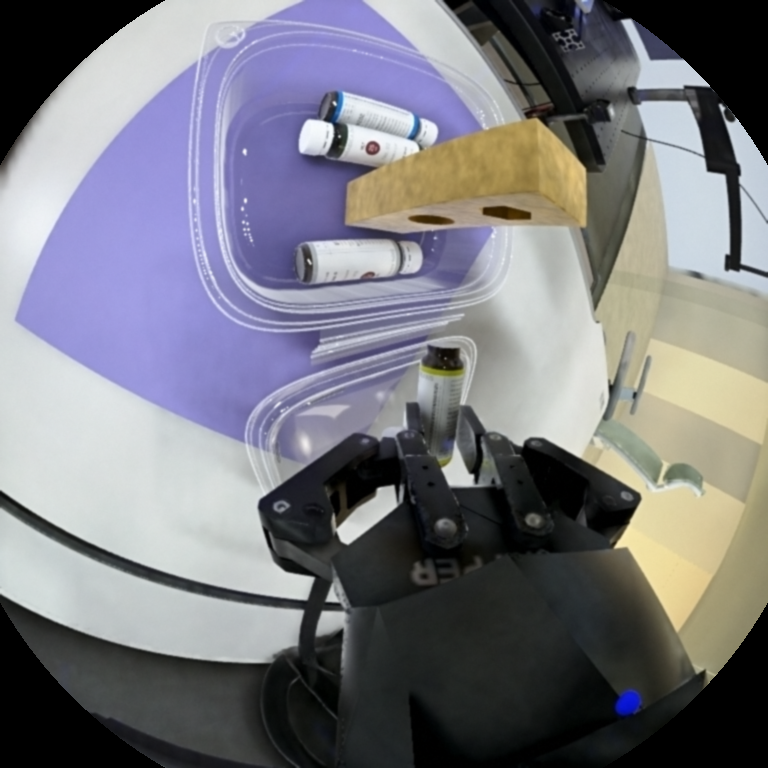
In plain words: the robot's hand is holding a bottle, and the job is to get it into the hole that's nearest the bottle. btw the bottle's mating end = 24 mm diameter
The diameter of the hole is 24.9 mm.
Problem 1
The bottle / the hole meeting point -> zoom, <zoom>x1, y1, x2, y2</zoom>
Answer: <zoom>250, 160, 620, 530</zoom>
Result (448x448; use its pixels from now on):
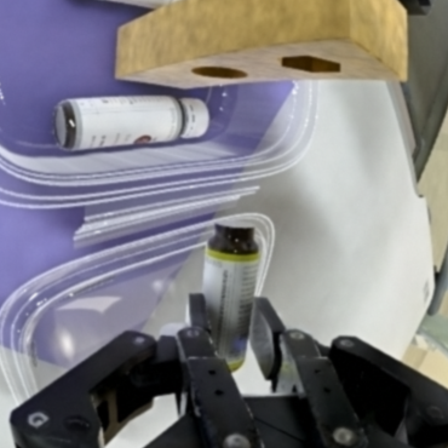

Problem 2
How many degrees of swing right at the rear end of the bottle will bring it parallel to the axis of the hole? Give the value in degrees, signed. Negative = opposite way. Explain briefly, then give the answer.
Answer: Leading end at [235, 223]
50 mm back along its center line: [224, 327]
If it were straight, that would be at [222, 325]
The difference has a component of 2.1 px right
At about 2.07 px/mm, that's 2.1 / 2.07 = 1.0 mm
Its rear end leans asin(1.0 / 50) = 1° that way, so its leading end points left
So: -1

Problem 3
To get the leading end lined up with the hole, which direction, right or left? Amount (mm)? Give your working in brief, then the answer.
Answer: Leading end at [235, 223], hole at [219, 72]
Gap along the axis ≈ 65.7 mm
Pushed straight in, it lands at [247, 72]
Its miss has a component of 27.4 px right
Scale that way ≈ 2.35 px/mm
Offset = 27.4 / 2.35 = 11.7 mm
So: 11.7 mm left

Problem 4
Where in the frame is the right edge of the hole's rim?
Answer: [248, 75]

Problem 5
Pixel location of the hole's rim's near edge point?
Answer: [218, 66]

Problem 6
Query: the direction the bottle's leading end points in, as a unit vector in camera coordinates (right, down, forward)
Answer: [0.04, -0.95, -0.30]

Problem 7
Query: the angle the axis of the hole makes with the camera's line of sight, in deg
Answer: 78

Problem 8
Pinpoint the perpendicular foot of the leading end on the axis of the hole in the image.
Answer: [209, 218]

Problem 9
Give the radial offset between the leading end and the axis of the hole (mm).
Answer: 12.7
